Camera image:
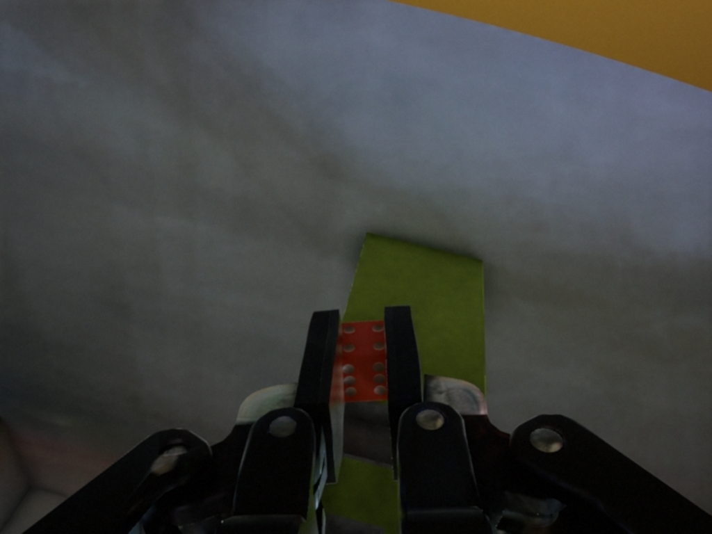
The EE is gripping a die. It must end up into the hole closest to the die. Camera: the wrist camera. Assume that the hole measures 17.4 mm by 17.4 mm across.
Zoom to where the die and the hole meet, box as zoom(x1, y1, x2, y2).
zoom(240, 270, 460, 490)
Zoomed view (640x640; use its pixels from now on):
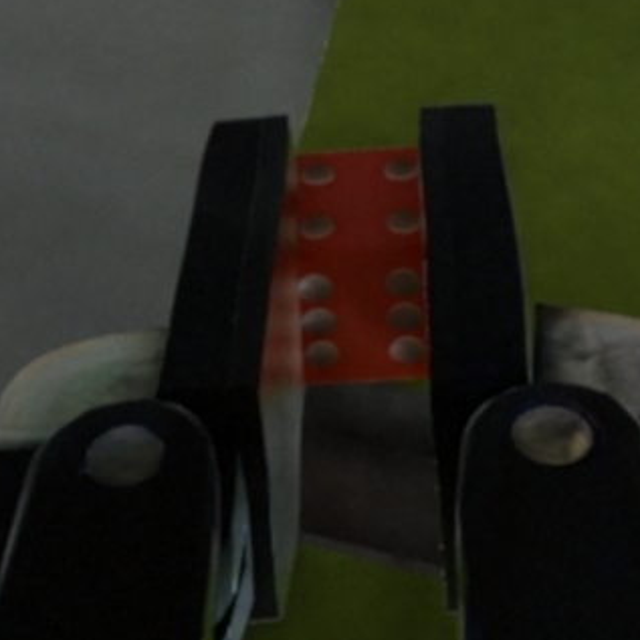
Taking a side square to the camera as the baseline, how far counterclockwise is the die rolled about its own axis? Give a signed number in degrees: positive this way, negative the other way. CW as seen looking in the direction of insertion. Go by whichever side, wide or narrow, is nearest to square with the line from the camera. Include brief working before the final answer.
Across its leading end, its midline runs from (285, 331) to (447, 322)
Square to the camera, that would run from (285, 333) to (447, 320)
So it's rolled about 2° clockwise
So: -2
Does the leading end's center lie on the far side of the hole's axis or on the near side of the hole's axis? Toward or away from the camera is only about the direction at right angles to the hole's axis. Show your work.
Leading end at (366, 326), hole at (381, 467)
Gap along the axis ≈ 15.2 mm
Pushed straight in, it lands at (338, 425)
Its miss has a component of 25.8 px to the far side
Scale that way ≈ 8.83 px/mm
Offset = 25.8 / 8.83 = 2.9 mm
So: far side
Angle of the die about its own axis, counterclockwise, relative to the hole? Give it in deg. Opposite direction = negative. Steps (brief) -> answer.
Across its leading end, its midline runs from (285, 331) to (447, 322)
Matched to the hole, that would run from (286, 322) to (447, 331)
So it's rolled about 9° counterclockwise
So: 9
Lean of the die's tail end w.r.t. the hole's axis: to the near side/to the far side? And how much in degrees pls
far side, 6°
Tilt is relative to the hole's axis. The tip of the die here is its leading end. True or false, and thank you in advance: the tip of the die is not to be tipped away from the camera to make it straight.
False
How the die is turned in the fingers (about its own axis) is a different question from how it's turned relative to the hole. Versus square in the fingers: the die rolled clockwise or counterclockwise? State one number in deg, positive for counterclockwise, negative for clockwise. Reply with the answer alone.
1
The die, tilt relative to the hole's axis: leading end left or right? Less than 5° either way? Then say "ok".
right
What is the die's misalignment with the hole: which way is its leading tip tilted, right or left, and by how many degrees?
Right, 16 degrees
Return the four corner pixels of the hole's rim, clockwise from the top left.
(309, 371), (480, 414), (461, 572), (274, 524)
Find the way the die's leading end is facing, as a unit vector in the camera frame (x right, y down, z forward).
[0.07, 0.86, 0.50]
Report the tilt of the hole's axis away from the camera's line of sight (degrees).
35°
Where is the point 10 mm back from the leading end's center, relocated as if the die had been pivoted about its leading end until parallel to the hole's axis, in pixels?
(387, 254)
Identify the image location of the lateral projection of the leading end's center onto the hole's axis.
(413, 369)
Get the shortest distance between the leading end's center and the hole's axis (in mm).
5.9 mm
